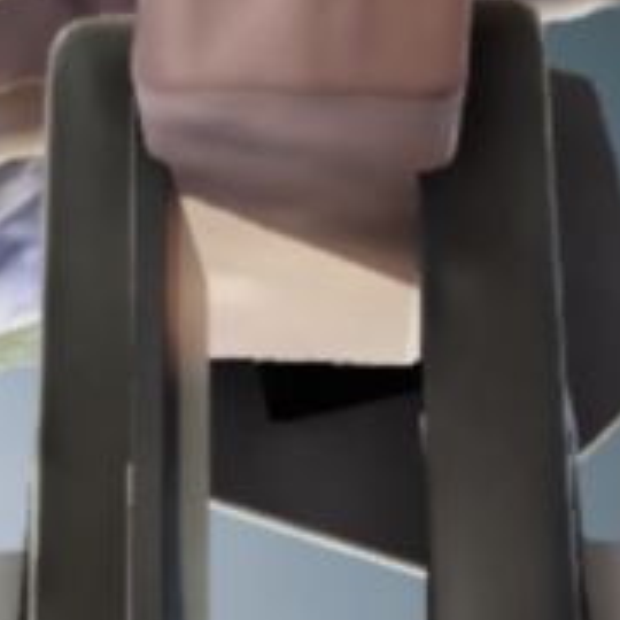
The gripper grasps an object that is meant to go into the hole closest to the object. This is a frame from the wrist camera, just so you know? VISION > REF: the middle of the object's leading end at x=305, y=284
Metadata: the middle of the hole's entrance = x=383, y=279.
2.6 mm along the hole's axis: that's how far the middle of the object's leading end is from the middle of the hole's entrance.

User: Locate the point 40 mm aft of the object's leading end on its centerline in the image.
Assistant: x=294, y=75
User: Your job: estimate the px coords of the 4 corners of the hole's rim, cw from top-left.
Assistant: x=211, y=199, x=502, y=135, x=559, y=360, x=261, y=426
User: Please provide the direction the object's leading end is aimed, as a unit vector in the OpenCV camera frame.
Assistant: [0.06, 0.41, 0.91]
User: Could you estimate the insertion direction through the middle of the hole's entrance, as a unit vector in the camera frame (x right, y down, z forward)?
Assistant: [0.06, 0.28, 0.96]
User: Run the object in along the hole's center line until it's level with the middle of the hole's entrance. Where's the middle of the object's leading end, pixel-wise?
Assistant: x=306, y=289
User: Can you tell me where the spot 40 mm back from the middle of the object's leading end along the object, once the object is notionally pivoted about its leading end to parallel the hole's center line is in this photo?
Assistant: x=291, y=191
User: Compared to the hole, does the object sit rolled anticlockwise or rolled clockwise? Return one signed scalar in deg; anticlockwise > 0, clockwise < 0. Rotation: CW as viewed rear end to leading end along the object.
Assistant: -15
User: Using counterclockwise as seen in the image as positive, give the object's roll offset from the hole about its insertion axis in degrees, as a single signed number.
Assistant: -15
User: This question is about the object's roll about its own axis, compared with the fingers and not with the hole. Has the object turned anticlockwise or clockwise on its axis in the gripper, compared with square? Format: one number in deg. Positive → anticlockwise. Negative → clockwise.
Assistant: -4
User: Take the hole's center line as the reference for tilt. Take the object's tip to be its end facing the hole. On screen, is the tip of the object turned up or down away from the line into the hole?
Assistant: down
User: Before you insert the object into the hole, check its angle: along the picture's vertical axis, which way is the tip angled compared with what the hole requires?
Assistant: Down
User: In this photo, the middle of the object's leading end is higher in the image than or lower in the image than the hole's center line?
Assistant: Lower
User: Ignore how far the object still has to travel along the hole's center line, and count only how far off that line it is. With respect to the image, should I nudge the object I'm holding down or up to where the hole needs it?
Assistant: up
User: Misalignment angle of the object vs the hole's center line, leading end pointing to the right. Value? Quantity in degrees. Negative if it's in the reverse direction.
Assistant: 0
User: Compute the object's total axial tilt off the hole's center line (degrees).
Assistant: 8°
